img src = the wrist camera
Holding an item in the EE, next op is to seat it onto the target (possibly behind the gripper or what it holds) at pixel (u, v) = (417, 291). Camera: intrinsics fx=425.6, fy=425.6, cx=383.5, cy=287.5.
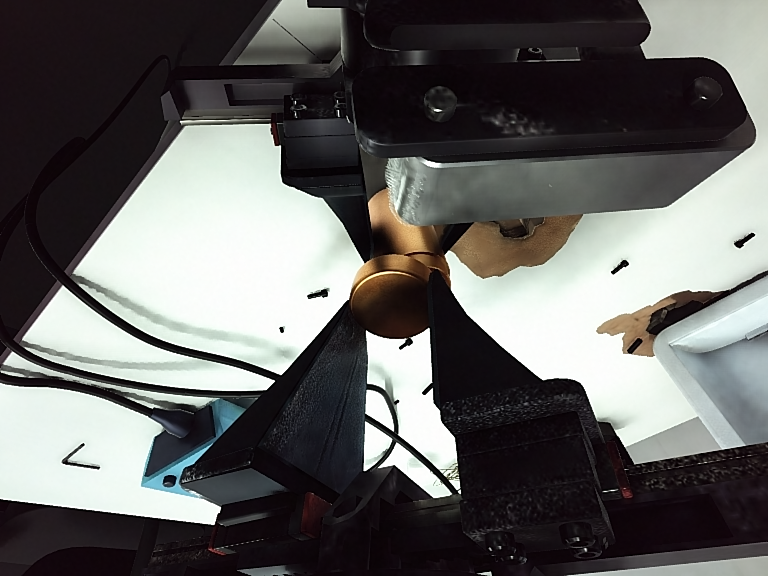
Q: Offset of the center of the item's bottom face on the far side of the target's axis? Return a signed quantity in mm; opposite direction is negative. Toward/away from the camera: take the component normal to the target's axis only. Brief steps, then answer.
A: Leading end at [395, 290], target at [417, 291]
Gap along the axis ≈ 15.1 mm
Pushed straight on, it lands at [388, 264]
Its miss has a component of 33.3 px towards the camera
Scale that way ≈ 1.65 px/mm
Offset = 33.3 / 1.65 = 20.2 mm
So: -20.2
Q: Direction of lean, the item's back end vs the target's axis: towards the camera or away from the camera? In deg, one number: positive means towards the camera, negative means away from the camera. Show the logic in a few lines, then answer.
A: Leading end at [395, 290]
10 mm back along its center line: [393, 307]
If it were straight, that would be at [399, 309]
The difference has a component of 3.5 px towards the camera
At about 1.79 px/mm, that's 3.5 / 1.79 = 2.0 mm
Its back end leans asin(2.0 / 10) = 12° that way, so its leading end points away from the camera
So: 12
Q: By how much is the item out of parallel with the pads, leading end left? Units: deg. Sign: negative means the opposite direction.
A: 0
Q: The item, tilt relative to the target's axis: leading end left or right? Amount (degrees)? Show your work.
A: Leading end at [395, 290]
10 mm back along its center line: [393, 307]
If it were straight, that would be at [399, 309]
The difference has a component of 5.3 px left
At about 2.71 px/mm, that's 5.3 / 2.71 = 2.0 mm
Its back end leans asin(2.0 / 10) = 12° that way, so its leading end points right
So: 12° right
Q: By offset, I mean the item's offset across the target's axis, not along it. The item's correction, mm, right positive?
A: 9.0 mm
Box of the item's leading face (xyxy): [352, 254, 438, 323]
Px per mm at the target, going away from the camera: 1.5
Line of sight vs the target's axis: 47°
